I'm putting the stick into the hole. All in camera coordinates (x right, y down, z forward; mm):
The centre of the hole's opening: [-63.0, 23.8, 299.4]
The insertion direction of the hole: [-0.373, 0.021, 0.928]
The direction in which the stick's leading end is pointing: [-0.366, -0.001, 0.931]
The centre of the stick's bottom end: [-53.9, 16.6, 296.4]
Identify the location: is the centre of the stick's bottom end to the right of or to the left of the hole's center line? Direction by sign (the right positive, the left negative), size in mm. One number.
7.2
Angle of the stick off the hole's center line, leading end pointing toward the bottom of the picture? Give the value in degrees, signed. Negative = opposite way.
-1
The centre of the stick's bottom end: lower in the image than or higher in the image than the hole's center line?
higher
